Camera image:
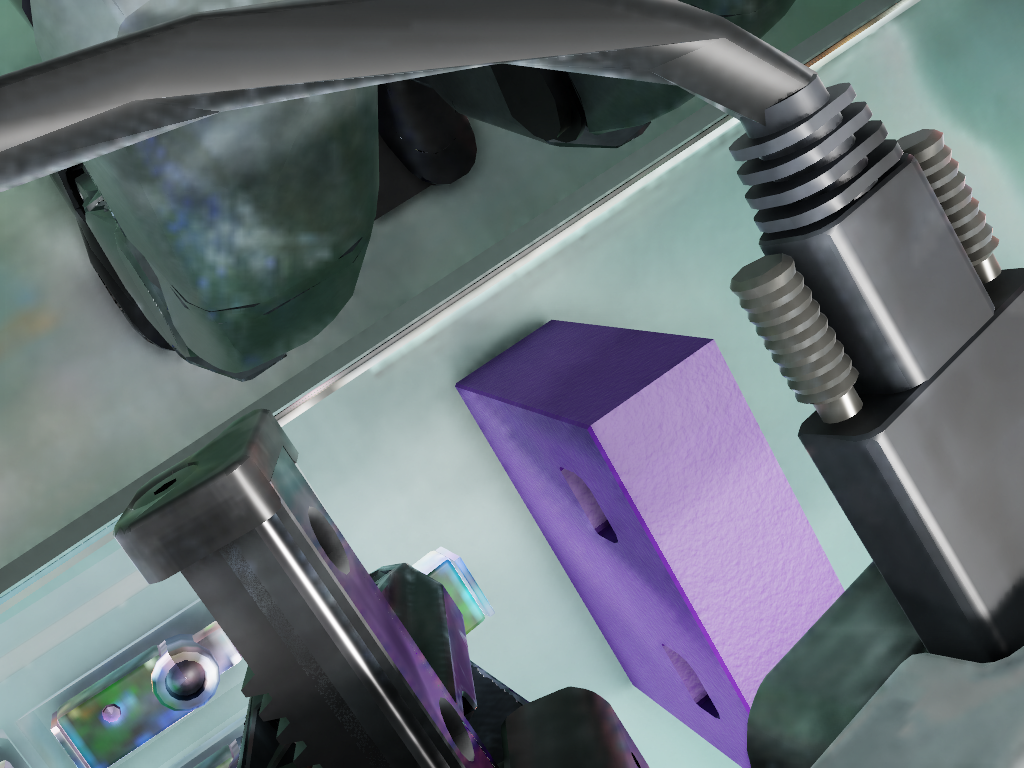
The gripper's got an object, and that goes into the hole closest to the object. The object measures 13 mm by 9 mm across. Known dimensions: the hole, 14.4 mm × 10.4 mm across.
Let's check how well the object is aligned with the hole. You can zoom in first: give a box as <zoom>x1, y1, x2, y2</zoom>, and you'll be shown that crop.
<zoom>400, 380, 700, 680</zoom>
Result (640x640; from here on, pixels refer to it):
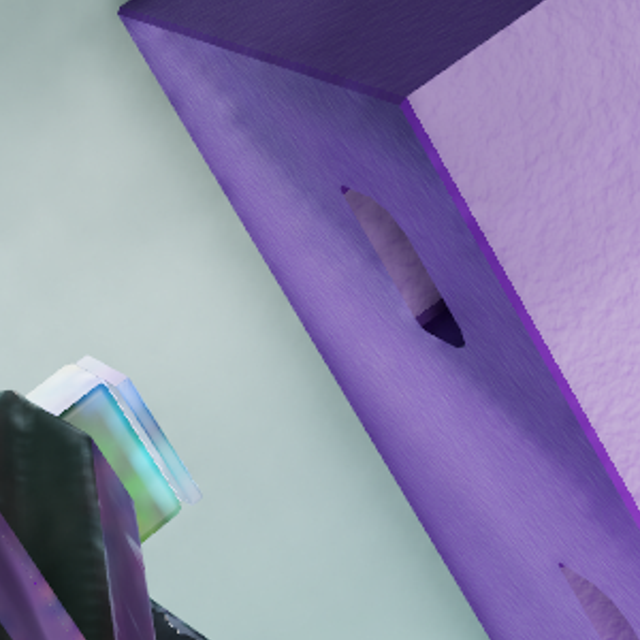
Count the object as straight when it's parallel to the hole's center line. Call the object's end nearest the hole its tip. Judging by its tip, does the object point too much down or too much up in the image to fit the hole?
up
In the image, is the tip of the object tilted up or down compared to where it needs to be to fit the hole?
up
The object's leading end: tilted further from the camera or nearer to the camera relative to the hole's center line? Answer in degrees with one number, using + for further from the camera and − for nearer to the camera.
4
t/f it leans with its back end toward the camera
true
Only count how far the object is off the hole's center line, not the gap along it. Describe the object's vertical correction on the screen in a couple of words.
Move it down
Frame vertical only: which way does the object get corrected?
Toward the bottom
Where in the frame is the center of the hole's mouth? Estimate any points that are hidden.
(405, 269)
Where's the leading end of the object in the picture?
(145, 424)
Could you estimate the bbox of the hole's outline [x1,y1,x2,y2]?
[339, 187, 465, 348]
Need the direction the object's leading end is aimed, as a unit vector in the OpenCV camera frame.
[0.76, -0.56, 0.32]
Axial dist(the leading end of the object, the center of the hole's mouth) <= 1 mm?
No
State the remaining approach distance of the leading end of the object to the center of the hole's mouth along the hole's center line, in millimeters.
24 mm
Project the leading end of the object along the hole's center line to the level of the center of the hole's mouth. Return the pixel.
(392, 247)
